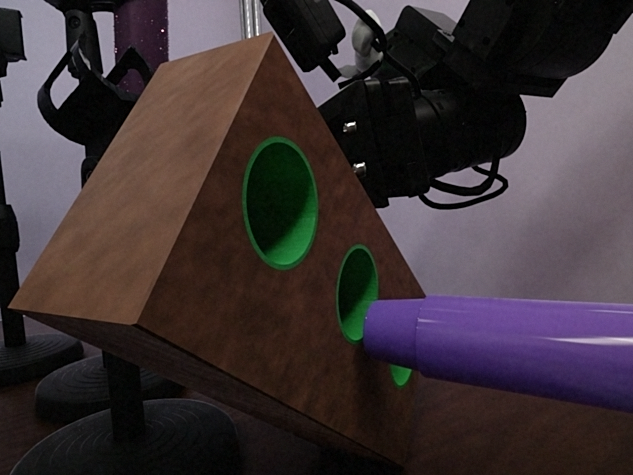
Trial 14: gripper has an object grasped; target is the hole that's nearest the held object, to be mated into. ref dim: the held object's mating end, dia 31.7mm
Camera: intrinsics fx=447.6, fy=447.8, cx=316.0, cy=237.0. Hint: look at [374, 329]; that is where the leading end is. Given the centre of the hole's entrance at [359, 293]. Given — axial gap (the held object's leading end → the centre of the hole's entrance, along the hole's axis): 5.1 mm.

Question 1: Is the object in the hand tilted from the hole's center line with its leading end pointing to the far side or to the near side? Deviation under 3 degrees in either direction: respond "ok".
ok
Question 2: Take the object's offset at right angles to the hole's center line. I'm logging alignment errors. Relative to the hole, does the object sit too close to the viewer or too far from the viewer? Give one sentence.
It sits too far from the viewer.
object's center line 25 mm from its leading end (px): [434, 336]
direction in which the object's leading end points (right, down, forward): [-0.85, 0.01, 0.52]
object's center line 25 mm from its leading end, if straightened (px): [434, 335]
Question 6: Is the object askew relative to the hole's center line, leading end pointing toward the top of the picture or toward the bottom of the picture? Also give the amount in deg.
0 degrees
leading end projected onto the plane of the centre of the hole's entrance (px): [362, 328]
